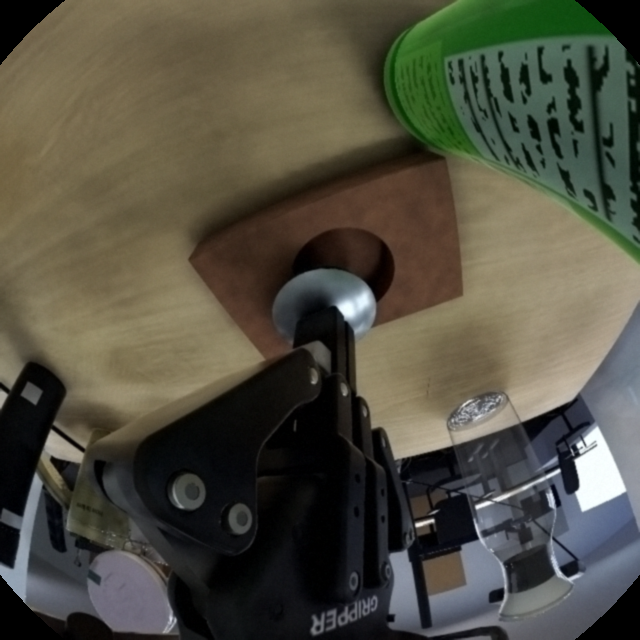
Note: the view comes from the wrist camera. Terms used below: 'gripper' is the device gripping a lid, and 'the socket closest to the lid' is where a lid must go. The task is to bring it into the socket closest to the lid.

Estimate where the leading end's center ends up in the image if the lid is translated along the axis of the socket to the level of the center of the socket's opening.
x=322, y=298
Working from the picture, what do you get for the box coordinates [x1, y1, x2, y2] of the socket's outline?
[291, 227, 394, 315]
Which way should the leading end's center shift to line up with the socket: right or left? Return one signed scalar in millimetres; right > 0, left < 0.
13.0
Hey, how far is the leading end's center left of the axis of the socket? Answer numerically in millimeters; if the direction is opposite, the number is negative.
13.0
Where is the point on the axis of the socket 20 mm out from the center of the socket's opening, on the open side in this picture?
x=350, y=300
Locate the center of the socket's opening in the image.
x=344, y=275
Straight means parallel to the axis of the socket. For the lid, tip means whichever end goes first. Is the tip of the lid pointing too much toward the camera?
No
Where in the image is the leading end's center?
x=323, y=305
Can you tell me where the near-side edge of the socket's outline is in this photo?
x=336, y=228
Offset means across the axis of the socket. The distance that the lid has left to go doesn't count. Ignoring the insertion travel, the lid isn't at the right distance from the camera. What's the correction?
Bring it closer to the camera.
